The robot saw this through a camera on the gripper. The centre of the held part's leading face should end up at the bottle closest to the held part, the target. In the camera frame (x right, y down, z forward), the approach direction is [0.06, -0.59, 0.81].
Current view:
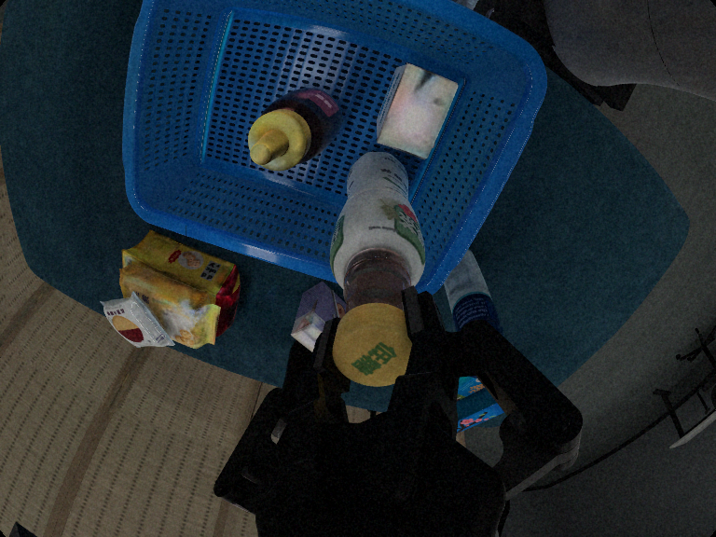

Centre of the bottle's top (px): (377, 310)
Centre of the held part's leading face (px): (376, 336)
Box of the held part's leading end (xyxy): [336, 302, 417, 365]
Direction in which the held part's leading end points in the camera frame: [0.10, -0.43, 0.90]
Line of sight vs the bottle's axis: 44 deg
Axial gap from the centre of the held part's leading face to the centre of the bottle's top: 18.4 mm
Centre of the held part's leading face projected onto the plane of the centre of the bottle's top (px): (377, 311)

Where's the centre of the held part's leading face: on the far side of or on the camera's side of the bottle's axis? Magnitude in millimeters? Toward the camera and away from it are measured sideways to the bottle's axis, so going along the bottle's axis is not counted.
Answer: Far side, 0.6 mm

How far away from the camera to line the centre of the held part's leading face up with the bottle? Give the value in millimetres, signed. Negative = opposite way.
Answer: -0.6

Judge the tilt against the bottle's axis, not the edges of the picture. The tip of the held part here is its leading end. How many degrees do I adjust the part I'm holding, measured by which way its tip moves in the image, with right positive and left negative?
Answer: -2°

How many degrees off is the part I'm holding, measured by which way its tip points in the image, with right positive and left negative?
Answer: 2°

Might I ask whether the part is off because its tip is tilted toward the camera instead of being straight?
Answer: No

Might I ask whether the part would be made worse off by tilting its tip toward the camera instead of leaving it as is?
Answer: No
